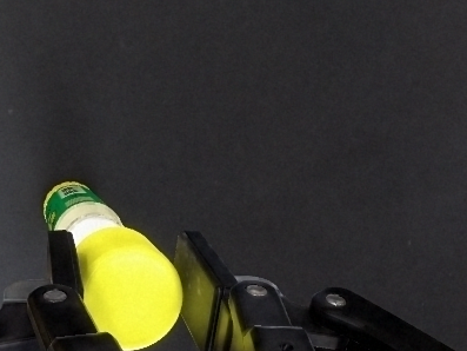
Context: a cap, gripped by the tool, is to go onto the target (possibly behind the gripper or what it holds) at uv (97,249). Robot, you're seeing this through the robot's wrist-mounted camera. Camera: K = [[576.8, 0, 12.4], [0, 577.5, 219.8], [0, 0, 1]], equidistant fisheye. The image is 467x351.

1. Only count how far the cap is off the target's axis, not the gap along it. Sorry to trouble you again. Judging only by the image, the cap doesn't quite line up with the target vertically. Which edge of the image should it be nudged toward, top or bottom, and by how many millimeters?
Top, 1.2 mm
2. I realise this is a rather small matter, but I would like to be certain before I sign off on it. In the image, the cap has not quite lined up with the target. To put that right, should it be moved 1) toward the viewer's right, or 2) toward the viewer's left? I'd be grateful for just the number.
2
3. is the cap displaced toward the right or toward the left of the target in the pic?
toward the right
